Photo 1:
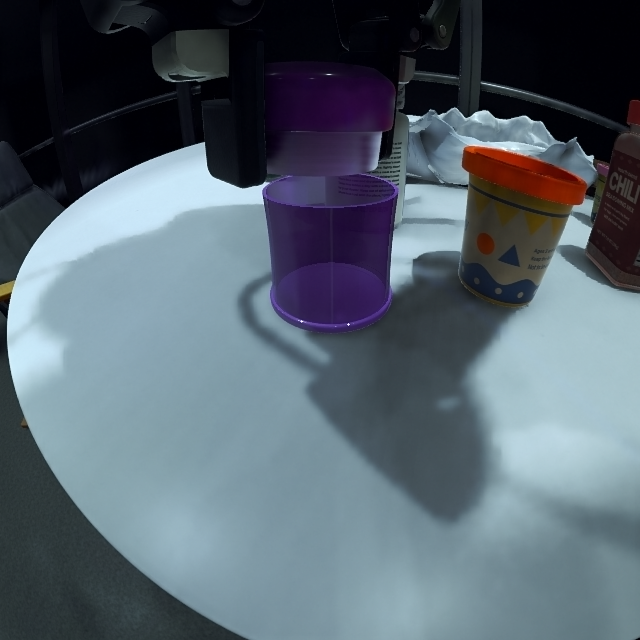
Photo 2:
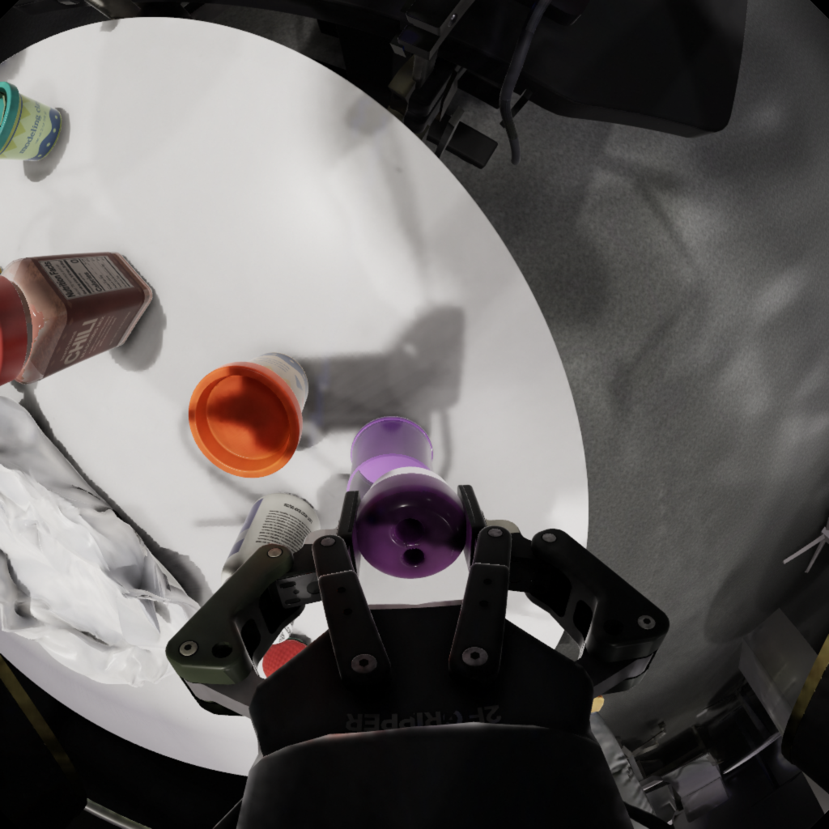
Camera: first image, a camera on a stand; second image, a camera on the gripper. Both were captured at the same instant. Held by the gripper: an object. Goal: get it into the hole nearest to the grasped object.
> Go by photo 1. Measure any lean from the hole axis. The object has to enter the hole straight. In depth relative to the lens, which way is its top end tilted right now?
Toward the lens
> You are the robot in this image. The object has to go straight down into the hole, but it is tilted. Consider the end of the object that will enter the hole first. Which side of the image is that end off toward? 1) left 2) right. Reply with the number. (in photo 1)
1
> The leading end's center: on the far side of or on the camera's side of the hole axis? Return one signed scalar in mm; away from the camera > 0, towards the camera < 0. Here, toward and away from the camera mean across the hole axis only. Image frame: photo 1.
-5
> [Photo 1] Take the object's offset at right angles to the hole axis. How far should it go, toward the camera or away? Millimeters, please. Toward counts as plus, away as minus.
-5 mm
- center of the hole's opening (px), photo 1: (330, 186)
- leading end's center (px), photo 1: (310, 159)
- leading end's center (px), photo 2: (409, 506)
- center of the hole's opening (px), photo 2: (392, 494)
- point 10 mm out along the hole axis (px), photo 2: (392, 506)
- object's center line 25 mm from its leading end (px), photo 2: (411, 538)
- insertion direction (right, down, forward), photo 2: [-0.06, -0.36, 0.93]
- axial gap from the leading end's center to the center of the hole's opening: 10 mm
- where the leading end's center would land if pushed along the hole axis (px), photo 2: (408, 494)
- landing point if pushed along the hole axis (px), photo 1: (311, 190)
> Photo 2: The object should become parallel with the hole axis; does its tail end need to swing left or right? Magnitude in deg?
right, 1 degree
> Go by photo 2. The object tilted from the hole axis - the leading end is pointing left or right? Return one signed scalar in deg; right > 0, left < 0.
1
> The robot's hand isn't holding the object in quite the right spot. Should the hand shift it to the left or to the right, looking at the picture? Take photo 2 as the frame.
It should shift it to the left.
